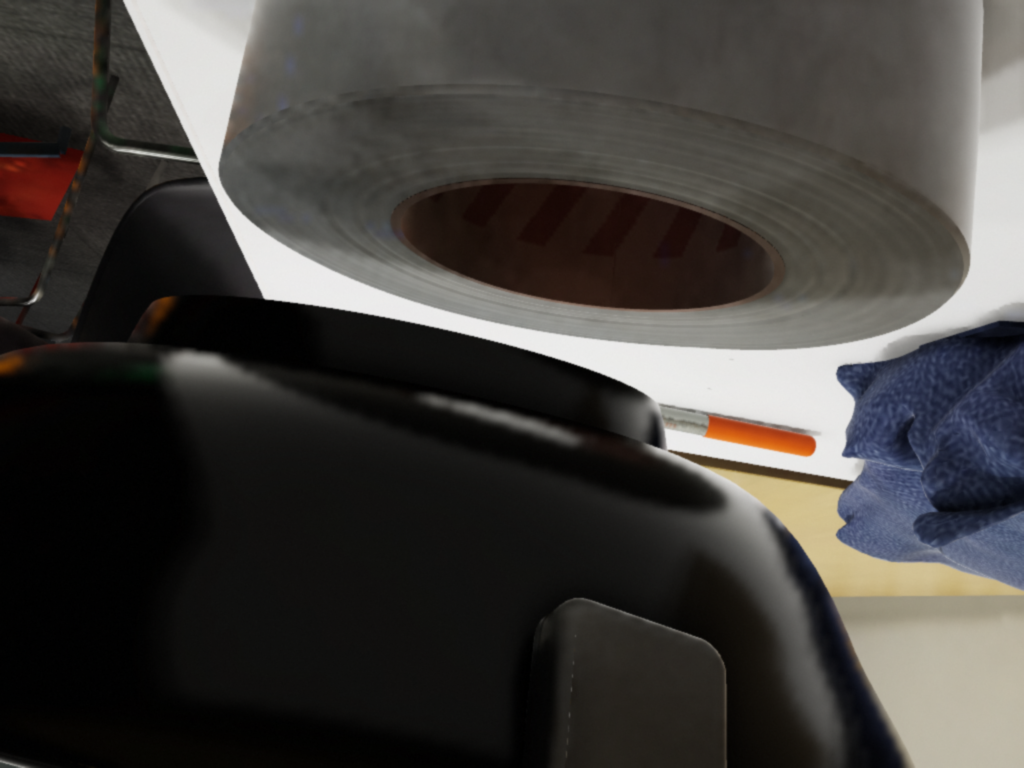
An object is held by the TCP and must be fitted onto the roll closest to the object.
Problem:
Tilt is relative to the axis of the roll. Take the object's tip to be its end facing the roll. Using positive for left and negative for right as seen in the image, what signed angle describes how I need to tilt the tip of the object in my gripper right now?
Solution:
2°

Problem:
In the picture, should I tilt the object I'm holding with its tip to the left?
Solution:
Yes

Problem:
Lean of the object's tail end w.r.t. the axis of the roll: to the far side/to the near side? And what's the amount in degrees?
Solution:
far side, 2°

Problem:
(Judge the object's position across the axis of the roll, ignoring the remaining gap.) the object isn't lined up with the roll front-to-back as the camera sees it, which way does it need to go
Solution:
back, away from the camera

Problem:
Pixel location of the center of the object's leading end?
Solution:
[407, 366]

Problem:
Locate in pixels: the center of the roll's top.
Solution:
[582, 256]

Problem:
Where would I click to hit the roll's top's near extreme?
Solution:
[640, 107]

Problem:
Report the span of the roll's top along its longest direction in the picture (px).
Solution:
751 px

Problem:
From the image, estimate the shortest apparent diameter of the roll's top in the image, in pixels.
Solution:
235 px

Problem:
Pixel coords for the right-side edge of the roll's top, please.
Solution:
[937, 316]

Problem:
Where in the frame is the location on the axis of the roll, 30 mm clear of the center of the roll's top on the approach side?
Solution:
[560, 400]

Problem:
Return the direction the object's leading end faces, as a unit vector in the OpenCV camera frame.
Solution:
[0.19, -0.97, 0.15]

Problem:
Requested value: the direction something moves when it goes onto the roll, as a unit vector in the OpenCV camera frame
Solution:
[0.16, -0.97, 0.19]

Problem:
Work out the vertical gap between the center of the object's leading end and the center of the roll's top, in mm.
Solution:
30.5 mm

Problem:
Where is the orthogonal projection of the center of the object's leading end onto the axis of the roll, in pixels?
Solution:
[560, 402]

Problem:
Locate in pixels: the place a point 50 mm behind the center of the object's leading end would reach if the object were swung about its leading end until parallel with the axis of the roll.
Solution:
[359, 635]

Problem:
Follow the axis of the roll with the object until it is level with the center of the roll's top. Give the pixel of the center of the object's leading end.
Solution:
[435, 214]
